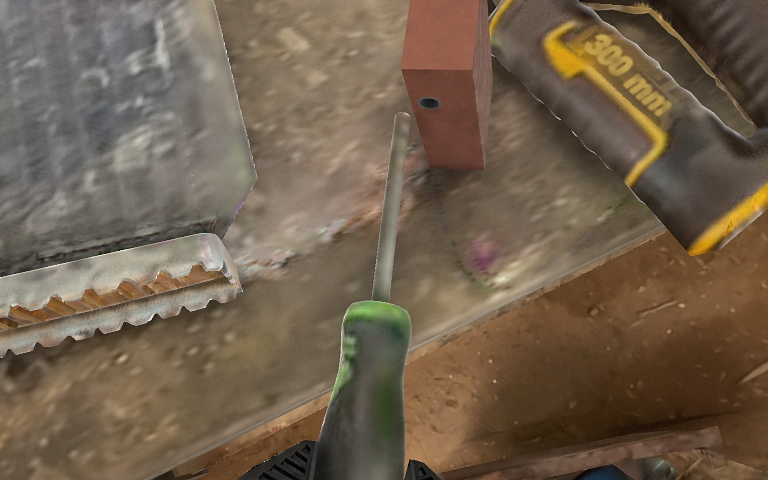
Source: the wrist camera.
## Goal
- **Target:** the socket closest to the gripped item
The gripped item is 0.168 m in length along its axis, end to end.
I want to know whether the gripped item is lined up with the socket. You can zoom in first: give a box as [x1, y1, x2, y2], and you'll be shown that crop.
[340, 80, 460, 200]
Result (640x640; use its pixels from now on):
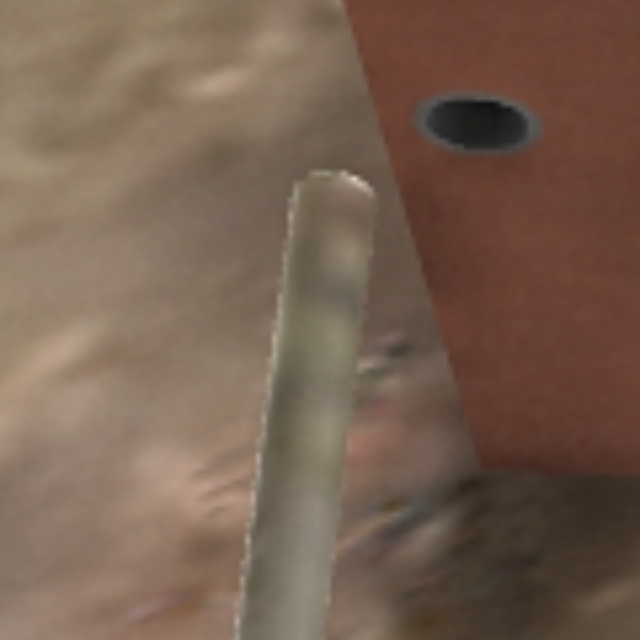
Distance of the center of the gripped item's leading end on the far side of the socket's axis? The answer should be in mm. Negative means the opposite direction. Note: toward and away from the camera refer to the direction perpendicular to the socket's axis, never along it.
+5.9
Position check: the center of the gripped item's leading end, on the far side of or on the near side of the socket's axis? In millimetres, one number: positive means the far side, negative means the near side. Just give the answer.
+5.9
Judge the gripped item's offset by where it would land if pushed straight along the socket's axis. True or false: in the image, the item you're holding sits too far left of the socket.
True
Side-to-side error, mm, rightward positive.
-8.6 mm
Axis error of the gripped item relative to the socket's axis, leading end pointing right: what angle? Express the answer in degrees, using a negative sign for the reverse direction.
+1
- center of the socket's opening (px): (477,124)
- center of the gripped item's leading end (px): (337,186)
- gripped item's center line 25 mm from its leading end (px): (284,530)
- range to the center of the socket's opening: 24.1 cm
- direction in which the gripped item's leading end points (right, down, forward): [0.14, -0.94, 0.32]
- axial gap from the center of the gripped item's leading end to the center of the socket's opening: 2.6 mm
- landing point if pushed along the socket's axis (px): (341,152)
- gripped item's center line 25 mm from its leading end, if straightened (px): (289,533)
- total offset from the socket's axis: 10.4 mm
